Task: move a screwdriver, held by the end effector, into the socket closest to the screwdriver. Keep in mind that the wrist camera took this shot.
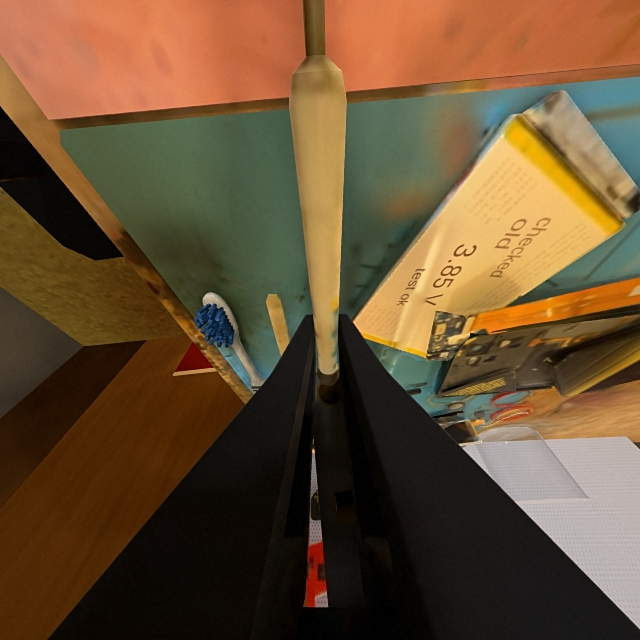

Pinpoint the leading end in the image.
[328, 377]

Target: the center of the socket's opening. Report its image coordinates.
[330, 391]

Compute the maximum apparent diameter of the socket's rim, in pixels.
24 px

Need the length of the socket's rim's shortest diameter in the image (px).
23 px

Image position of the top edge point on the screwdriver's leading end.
[327, 369]

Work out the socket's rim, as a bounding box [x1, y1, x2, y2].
[318, 379, 341, 404]

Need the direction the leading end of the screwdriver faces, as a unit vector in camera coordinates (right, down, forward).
[0.05, 0.64, 0.76]

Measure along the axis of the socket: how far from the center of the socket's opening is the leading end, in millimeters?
Hard to tell when looking along the axis: about 0 to 8 mm. A side view would settle it.

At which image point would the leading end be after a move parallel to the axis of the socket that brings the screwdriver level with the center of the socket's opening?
[328, 379]

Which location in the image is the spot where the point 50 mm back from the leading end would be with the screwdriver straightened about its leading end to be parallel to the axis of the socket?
[325, 328]

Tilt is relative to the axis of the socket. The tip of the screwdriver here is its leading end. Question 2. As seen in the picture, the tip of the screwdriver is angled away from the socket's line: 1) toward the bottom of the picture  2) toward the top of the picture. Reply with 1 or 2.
1

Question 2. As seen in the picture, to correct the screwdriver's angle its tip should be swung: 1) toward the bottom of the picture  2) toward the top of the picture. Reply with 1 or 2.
2

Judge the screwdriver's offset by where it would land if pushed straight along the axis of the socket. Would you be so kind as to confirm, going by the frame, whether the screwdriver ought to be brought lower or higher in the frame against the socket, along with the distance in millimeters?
Lower, 6 mm
